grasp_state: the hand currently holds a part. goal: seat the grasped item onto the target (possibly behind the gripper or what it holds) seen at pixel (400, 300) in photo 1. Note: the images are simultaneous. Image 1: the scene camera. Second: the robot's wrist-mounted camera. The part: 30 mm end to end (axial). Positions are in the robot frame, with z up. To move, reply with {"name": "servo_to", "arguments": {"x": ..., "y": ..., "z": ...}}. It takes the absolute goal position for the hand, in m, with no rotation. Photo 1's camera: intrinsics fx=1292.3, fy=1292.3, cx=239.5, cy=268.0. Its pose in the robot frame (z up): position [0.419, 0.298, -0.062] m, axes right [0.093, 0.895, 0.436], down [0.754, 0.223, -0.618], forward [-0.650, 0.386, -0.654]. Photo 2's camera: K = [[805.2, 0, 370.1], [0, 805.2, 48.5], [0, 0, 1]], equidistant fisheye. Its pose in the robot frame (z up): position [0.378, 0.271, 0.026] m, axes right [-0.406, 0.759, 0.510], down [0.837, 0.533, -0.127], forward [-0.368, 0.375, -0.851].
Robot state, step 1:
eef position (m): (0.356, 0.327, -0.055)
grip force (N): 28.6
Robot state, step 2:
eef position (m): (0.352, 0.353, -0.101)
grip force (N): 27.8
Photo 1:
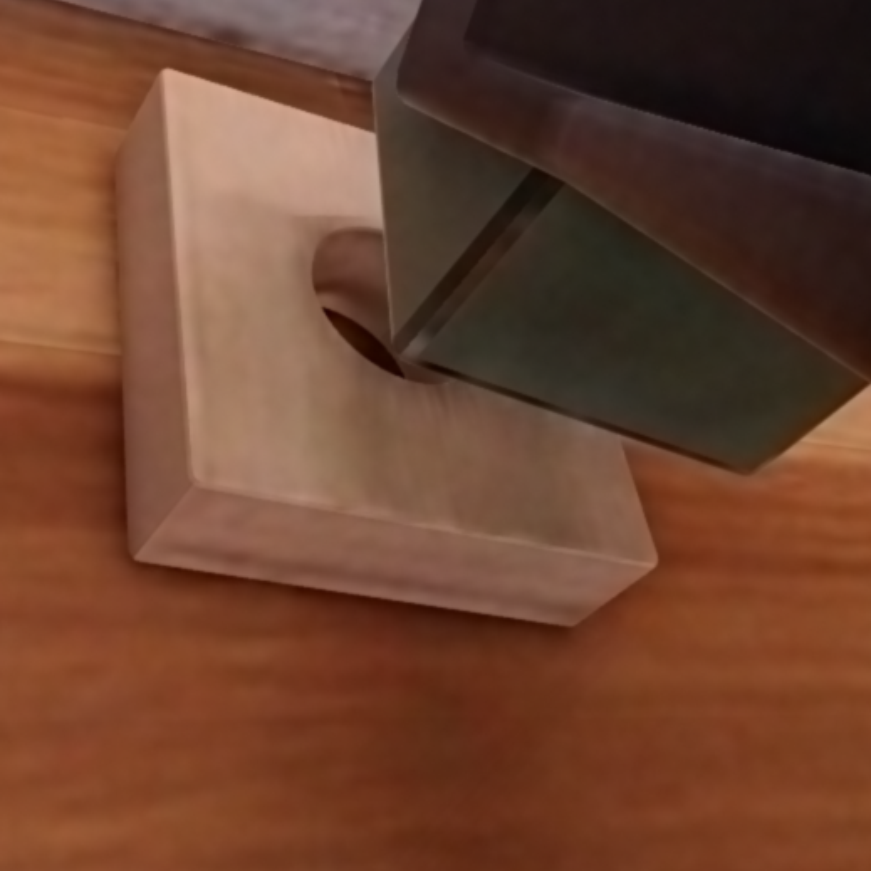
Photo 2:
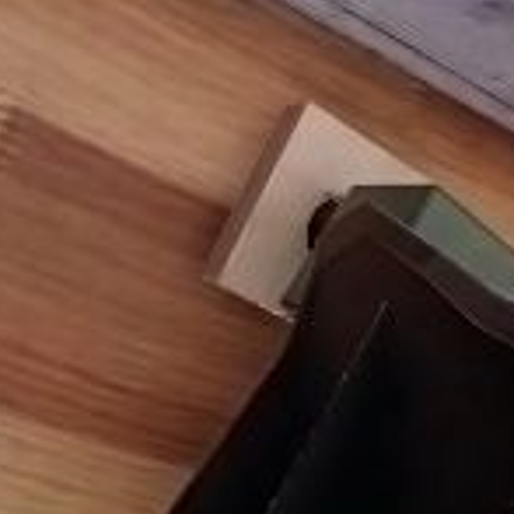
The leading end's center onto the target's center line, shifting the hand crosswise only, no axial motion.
{"name": "servo_to", "arguments": {"x": 0.343, "y": 0.351, "z": -0.101}}
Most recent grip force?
27.8 N
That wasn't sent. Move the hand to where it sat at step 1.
{"name": "servo_to", "arguments": {"x": 0.356, "y": 0.327, "z": -0.055}}
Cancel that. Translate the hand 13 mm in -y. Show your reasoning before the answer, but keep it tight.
Now at (0.352, 0.353, -0.101)
Move by (0.000, -0.013, 0.000)
x: 0.352 + 0.000 = 0.352
y: 0.353 - 0.013 = 0.340
z: -0.101 + 0.000 = -0.101
Answer: {"name": "servo_to", "arguments": {"x": 0.352, "y": 0.340, "z": -0.101}}
